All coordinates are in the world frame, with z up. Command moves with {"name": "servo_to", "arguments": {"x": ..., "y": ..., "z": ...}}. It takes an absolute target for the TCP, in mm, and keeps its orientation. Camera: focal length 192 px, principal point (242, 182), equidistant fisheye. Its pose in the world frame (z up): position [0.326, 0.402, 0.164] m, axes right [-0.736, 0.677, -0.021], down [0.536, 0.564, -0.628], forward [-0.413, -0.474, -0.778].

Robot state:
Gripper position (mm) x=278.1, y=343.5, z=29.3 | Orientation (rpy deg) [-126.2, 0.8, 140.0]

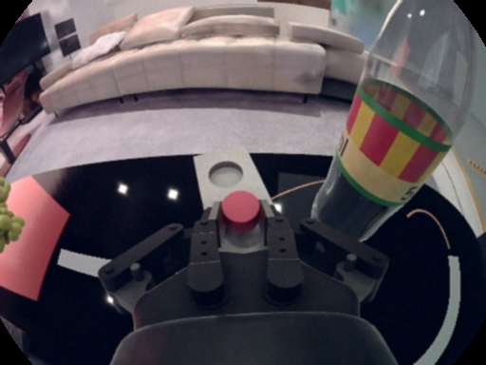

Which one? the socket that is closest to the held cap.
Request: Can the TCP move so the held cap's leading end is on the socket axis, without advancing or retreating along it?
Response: {"name": "servo_to", "arguments": {"x": 280.1, "y": 349.5, "z": 29.3}}
